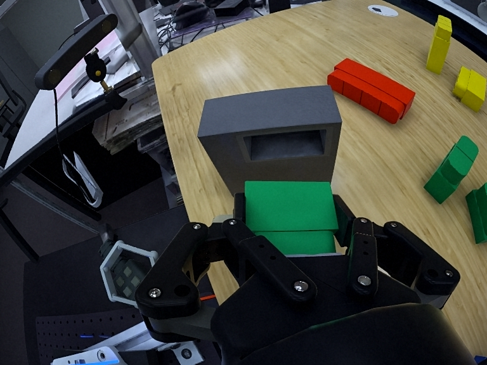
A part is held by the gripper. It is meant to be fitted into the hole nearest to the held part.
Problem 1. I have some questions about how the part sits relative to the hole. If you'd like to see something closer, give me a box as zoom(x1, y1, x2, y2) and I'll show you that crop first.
zoom(230, 60, 450, 280)
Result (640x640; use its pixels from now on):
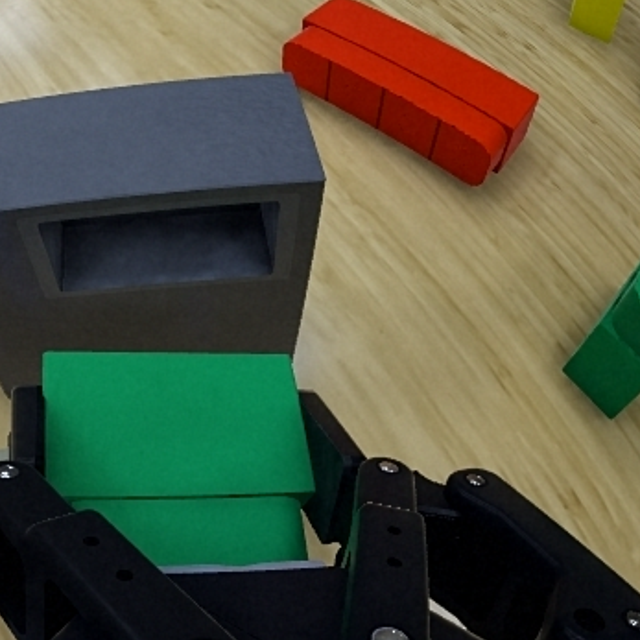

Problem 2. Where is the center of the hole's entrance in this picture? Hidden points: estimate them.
(162, 249)

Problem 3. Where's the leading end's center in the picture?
(161, 385)

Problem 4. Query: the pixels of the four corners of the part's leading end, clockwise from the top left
(42, 350), (291, 353), (258, 414), (41, 413)

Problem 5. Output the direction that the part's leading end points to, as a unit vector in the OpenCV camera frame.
[0.01, -0.83, 0.56]

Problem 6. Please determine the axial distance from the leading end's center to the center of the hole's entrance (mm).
37.0 mm

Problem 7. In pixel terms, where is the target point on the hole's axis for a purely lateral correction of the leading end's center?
(170, 366)

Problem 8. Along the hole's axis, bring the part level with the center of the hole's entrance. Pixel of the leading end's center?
(154, 272)

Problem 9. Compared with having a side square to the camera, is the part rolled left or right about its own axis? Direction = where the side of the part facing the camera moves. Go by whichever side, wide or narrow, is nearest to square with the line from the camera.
right

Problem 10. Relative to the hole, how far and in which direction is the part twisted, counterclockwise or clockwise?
It's twisted 13° clockwise.

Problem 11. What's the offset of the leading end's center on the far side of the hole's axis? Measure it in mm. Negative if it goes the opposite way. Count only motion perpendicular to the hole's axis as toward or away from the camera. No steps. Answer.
+10.6

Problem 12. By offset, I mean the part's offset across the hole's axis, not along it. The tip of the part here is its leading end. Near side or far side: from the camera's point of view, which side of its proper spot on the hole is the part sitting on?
Far side

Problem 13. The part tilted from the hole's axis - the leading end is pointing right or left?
left

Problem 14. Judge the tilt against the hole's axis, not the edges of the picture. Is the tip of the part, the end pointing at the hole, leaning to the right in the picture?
No

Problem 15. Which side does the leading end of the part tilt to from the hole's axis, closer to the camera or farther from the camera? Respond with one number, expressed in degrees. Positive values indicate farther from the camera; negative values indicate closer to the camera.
+4

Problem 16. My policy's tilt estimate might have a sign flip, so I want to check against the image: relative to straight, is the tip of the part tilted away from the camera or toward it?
The tip is tilted away from the camera.

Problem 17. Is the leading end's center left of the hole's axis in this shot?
yes

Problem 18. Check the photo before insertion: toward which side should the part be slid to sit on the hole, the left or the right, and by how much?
The right, 2.7 mm
